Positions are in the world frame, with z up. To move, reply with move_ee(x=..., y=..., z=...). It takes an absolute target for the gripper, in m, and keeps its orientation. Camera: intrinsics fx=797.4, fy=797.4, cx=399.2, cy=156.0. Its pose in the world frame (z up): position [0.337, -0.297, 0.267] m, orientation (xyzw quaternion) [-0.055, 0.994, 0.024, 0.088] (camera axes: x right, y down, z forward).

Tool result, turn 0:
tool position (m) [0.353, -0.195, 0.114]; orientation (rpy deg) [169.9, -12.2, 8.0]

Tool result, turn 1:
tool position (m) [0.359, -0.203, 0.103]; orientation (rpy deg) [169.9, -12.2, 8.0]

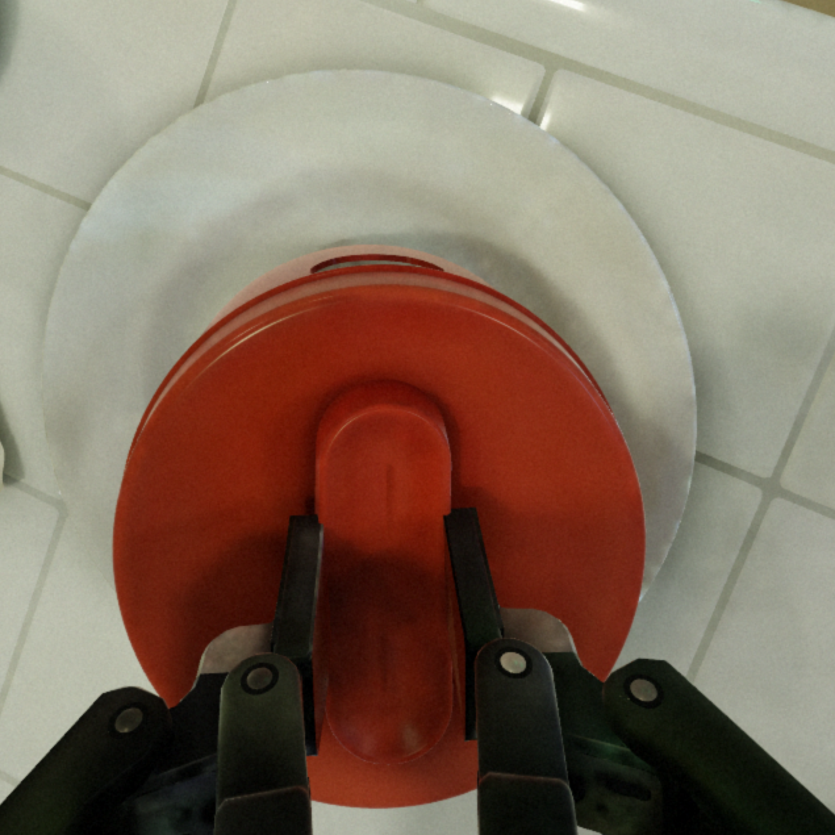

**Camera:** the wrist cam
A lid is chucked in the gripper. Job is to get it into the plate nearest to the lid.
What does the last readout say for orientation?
[169.9, -12.2, 8.0]

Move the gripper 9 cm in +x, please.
move_ee(x=0.449, y=-0.203, z=0.103)
